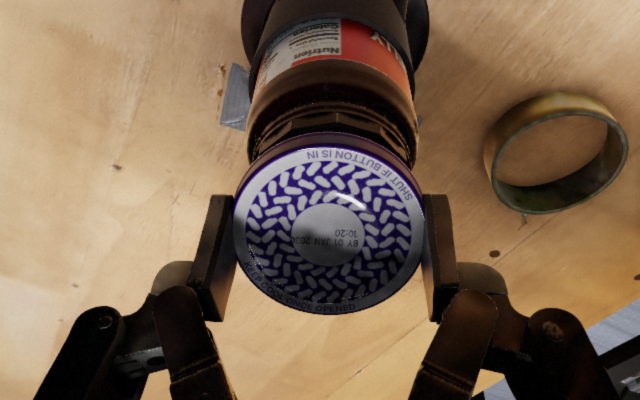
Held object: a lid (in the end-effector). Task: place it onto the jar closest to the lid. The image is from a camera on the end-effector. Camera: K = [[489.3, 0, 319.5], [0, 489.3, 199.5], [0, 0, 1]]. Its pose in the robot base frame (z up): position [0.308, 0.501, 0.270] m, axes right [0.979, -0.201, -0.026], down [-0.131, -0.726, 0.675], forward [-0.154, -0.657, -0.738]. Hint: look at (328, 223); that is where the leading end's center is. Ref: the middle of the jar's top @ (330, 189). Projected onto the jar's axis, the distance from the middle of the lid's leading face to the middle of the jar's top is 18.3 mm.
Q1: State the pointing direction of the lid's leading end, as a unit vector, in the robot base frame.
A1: [-0.04, -0.27, -0.96]
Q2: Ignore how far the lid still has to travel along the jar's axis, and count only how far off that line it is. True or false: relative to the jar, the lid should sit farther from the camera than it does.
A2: True
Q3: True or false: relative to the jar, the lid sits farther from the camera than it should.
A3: False
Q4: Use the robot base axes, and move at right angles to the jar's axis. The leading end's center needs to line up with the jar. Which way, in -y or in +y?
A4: -y
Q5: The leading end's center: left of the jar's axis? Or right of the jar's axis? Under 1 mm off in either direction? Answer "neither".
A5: neither
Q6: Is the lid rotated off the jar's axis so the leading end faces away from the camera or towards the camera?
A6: away
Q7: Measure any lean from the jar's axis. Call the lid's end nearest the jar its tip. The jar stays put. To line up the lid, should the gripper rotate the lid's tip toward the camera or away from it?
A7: Rotate the tip 15.8° toward the camera.
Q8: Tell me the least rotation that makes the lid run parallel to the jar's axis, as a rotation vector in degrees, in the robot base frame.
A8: [16, -2, 0]
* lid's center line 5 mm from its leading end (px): (328, 230)
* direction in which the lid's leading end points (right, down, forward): [0.04, -0.45, 0.89]
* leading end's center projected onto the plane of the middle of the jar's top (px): (329, 188)
